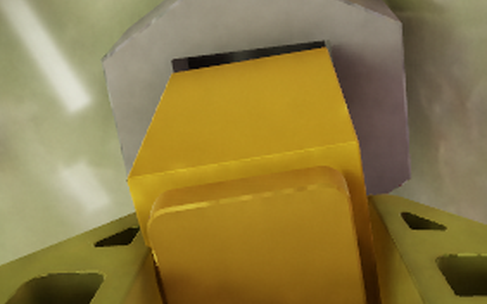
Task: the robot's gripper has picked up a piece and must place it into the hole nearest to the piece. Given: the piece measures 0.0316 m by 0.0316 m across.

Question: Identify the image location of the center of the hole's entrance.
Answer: (260, 122)

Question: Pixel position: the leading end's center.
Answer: (262, 130)

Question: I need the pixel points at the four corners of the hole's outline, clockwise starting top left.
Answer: (171, 59), (330, 39), (344, 181), (197, 197)

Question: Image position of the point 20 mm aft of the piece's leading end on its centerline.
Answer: (262, 184)

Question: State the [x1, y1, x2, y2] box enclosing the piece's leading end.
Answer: [170, 46, 348, 206]

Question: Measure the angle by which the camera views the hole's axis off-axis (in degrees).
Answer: 26

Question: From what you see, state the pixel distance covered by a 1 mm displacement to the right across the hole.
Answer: 4.7

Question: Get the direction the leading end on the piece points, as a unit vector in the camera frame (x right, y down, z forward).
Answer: [0.00, -0.30, 0.95]

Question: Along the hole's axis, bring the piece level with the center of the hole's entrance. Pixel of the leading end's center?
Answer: (262, 123)

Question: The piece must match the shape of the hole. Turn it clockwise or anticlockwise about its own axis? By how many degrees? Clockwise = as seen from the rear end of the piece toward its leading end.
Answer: 3° clockwise

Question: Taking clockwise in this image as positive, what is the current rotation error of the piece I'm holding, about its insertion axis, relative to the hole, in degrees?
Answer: -3°

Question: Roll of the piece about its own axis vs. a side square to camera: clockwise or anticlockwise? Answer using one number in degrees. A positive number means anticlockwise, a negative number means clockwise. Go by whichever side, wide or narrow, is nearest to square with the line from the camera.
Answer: +10

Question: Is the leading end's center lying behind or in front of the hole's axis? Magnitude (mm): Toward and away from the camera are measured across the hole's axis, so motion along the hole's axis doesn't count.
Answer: 0.3 mm behind

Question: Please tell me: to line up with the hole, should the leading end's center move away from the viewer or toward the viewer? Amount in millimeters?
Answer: 0.3 mm toward

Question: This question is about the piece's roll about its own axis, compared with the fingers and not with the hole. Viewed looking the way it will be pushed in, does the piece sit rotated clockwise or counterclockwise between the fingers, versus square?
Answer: counterclockwise
